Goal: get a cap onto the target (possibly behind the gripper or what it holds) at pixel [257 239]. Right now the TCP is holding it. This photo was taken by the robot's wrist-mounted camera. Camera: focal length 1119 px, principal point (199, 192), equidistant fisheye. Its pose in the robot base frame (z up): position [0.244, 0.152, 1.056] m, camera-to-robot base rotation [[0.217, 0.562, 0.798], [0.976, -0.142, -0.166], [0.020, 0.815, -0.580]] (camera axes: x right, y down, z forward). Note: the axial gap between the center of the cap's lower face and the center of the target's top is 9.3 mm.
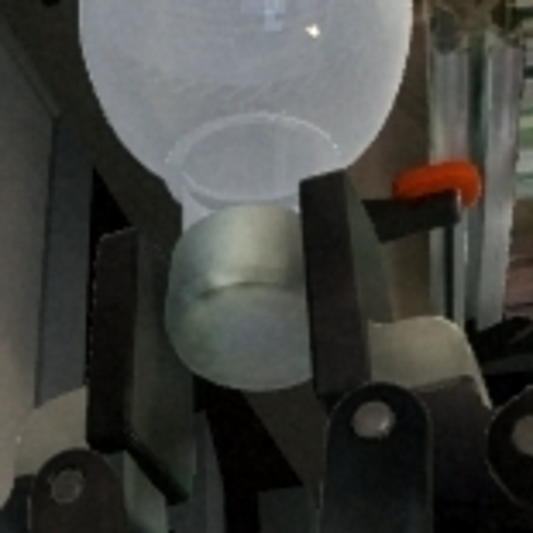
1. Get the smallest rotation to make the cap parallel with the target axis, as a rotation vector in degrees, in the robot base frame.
[-2, 13, 0]

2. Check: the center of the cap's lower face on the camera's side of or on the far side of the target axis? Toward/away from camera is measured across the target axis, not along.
camera's side

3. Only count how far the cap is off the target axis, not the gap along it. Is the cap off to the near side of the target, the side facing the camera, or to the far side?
near

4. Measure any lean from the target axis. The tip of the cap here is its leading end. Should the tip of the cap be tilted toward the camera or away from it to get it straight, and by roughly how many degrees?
Toward the camera, 13.0°

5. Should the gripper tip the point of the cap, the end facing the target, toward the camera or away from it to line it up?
Toward the camera

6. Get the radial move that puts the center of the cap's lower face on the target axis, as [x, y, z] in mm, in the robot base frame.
[5.7, -0.9, 0.0]

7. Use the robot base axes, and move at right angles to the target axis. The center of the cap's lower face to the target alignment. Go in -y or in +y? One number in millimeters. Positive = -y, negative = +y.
1

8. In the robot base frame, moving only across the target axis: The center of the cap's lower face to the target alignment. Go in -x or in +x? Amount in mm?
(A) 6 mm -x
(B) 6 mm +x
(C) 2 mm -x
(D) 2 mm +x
B
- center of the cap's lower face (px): (259, 269)
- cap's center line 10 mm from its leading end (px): (257, 318)
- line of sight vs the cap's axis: 45.8°
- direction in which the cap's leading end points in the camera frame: [0.06, -0.67, 0.74]
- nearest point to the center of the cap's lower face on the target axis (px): (259, 288)
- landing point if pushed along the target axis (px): (256, 219)
